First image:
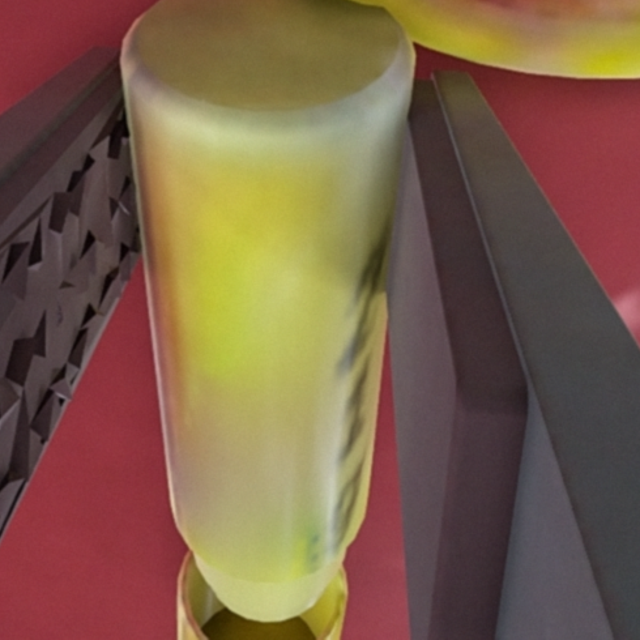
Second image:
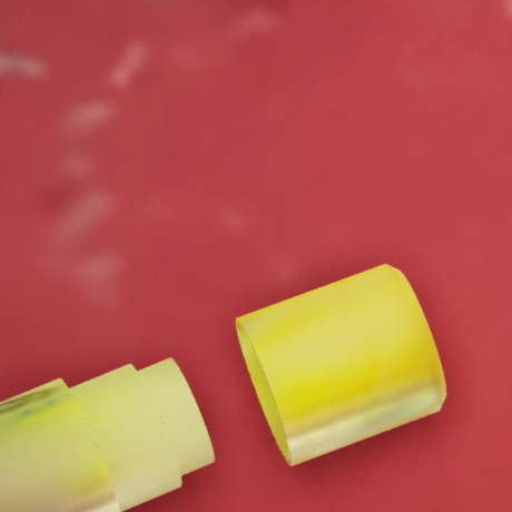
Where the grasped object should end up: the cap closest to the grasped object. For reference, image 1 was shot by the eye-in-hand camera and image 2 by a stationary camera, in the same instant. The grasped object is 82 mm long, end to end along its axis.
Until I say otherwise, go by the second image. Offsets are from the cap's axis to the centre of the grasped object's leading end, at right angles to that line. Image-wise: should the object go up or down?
Down
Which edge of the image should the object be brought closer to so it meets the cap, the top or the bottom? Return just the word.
bottom
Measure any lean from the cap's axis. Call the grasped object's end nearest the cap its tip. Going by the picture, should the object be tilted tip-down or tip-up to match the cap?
tip-down
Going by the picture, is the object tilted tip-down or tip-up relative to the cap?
tip-up
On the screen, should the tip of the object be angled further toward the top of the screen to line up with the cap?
No
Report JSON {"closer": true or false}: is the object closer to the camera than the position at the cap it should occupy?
{"closer": true}
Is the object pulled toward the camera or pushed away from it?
pulled
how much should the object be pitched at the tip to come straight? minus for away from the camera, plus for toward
+2.4°
